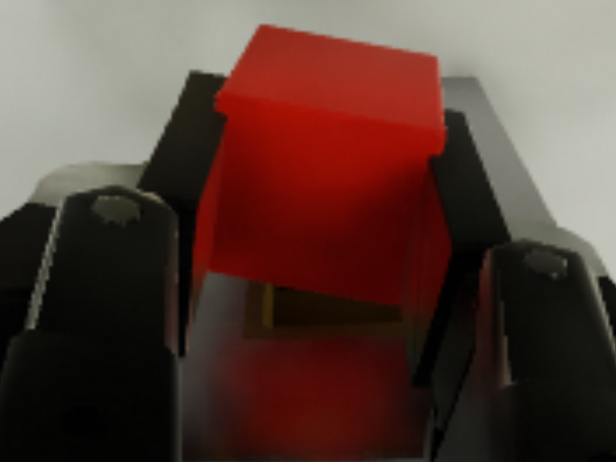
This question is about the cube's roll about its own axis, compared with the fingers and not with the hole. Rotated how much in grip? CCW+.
-6°
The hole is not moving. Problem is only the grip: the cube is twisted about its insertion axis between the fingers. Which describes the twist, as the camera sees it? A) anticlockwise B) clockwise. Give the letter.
B
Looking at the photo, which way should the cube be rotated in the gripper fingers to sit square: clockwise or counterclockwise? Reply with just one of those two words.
counterclockwise
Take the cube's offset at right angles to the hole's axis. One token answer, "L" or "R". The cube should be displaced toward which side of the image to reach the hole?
R
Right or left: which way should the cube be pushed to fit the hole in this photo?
It should be pushed to the right.
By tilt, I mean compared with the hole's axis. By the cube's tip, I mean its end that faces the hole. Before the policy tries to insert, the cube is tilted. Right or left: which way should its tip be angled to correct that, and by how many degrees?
Right, 10 degrees
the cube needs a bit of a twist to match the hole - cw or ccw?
ccw
